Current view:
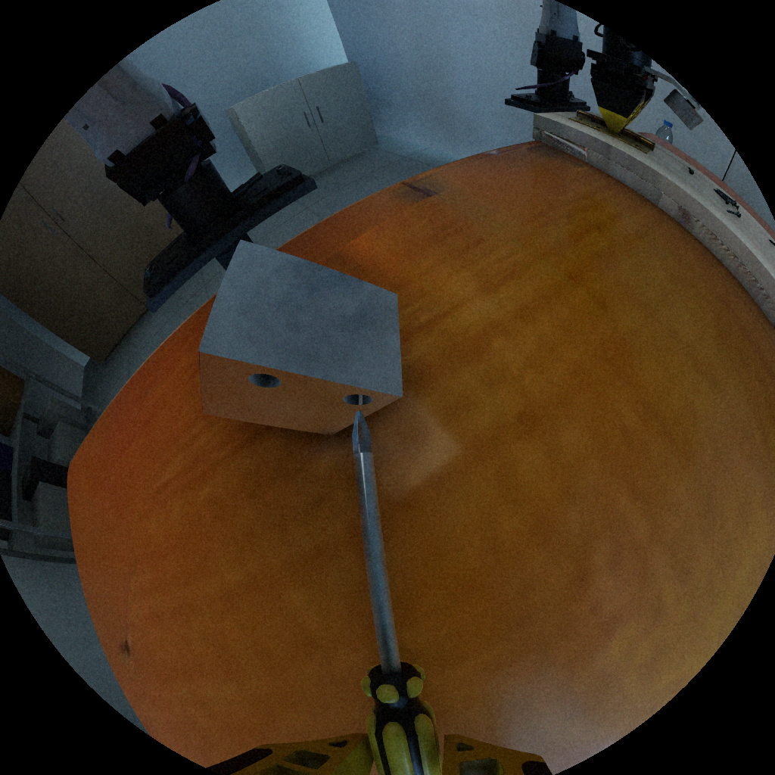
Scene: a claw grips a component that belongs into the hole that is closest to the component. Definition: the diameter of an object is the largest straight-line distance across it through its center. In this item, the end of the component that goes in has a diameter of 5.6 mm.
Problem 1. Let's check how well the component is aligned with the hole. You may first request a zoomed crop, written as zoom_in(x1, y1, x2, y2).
zoom_in(290, 350, 430, 490)
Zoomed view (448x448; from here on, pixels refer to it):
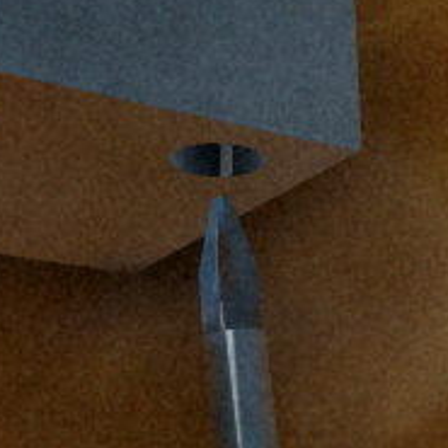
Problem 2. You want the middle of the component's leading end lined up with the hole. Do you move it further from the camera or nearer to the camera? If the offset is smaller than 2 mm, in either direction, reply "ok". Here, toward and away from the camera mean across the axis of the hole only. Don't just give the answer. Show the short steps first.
Leading end at (220, 197), hole at (217, 160)
Gap along the axis ≈ 5.7 mm
Pushed straight in, it lands at (221, 141)
Its miss has a component of 19.7 px nearer to the camera
Scale that way ≈ 3.73 px/mm
Offset = 19.7 / 3.73 = 5.3 mm
Answer: further
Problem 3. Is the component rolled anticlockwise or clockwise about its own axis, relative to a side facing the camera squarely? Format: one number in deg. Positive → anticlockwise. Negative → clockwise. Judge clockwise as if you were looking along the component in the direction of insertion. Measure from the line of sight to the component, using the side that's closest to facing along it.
-29
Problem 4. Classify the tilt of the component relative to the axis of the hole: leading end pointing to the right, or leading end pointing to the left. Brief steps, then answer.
Leading end at (220, 197)
20 mm back along its center line: (242, 412)
If it were straight, that would be at (220, 413)
The difference has a component of 21.8 px to the right
At about 11.45 px/mm, that's 21.8 / 11.45 = 1.9 mm
Its back end leans asin(1.9 / 20) = 5° that way, so its leading end points to the left
Answer: left
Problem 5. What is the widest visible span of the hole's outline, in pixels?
95
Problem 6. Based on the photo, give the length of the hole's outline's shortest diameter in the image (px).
34
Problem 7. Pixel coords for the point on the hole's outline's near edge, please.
(217, 143)
